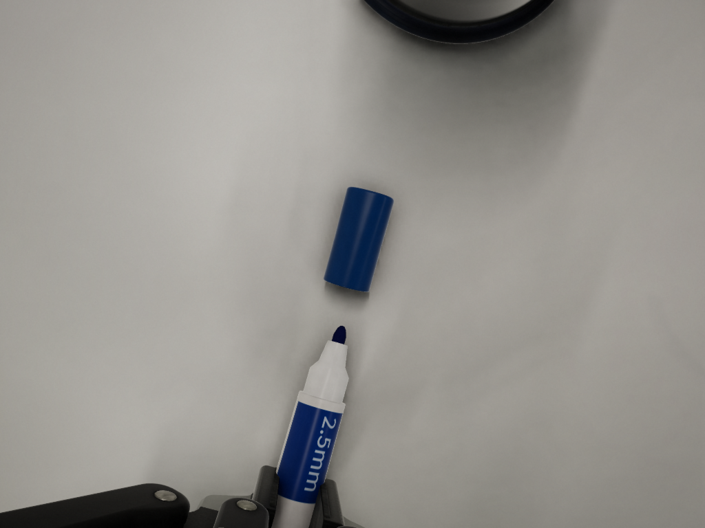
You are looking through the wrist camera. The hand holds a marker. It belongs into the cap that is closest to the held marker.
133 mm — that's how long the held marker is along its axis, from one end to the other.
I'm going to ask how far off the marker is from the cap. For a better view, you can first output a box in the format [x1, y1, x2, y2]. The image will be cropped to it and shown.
[270, 250, 430, 410]
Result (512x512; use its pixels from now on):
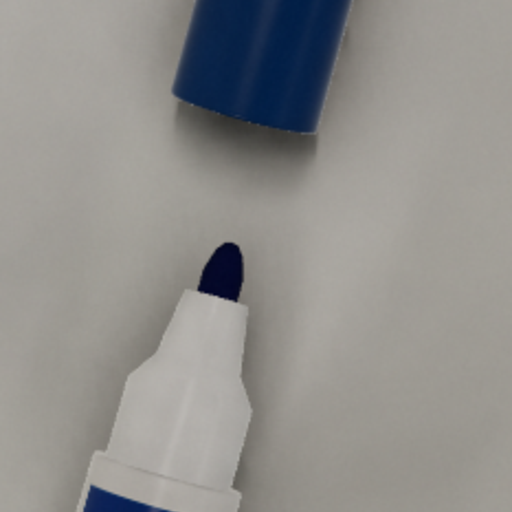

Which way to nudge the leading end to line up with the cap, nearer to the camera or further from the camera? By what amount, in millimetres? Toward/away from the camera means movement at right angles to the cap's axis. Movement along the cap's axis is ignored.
Hard to tell from this view: probably between 3.0 mm nearer and 8.0 mm further. I'd look again from closer, or from another side.

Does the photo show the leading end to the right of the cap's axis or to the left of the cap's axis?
Right

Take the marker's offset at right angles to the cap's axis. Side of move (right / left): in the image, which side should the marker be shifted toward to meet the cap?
Left

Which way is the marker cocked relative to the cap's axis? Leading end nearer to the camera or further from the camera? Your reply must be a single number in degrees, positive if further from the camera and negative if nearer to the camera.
14

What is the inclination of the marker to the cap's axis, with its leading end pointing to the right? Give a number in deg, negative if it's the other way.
1

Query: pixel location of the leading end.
(232, 242)

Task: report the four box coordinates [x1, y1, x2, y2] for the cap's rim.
[181, 95, 305, 131]

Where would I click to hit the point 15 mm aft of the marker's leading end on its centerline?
(192, 384)

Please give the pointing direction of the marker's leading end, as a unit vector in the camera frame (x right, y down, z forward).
[0.27, -0.94, 0.20]

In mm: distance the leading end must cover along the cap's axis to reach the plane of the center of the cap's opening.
12.9 mm

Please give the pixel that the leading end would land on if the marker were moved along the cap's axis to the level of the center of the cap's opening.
(264, 122)

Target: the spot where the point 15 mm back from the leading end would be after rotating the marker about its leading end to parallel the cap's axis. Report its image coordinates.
(195, 379)

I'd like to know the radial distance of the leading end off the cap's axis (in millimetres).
4.4
